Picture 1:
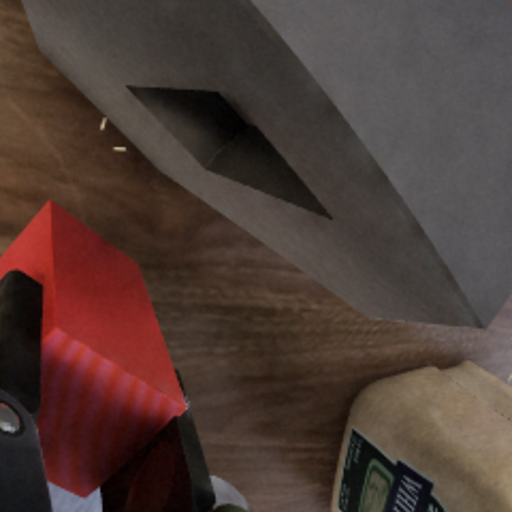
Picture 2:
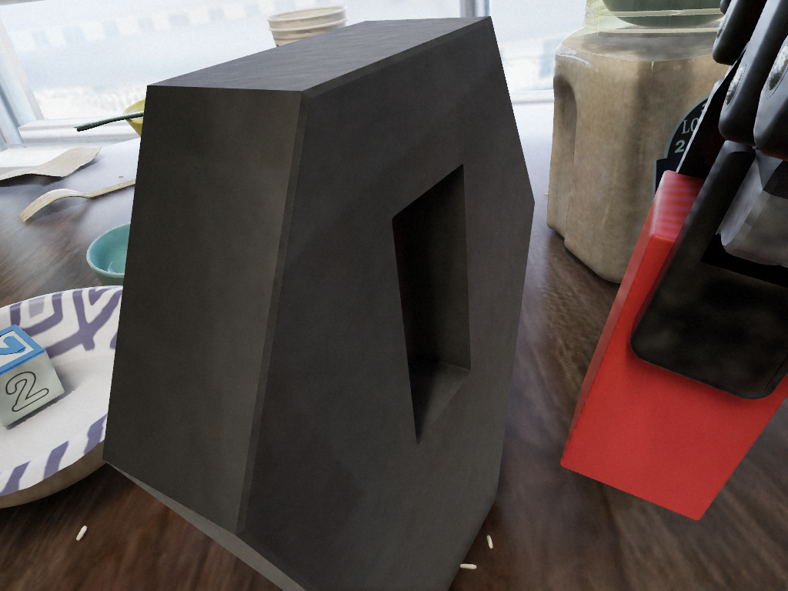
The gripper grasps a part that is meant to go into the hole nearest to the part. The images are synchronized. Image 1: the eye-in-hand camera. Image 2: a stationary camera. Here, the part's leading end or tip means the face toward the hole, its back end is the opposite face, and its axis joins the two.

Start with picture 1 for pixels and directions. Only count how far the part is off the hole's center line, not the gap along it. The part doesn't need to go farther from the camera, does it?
Yes, it does.
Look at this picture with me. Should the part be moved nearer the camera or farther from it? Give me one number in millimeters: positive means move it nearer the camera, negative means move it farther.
-1.6 mm
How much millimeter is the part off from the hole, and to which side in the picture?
4.9 mm to the right
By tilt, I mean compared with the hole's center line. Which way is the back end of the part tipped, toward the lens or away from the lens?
Away from the lens
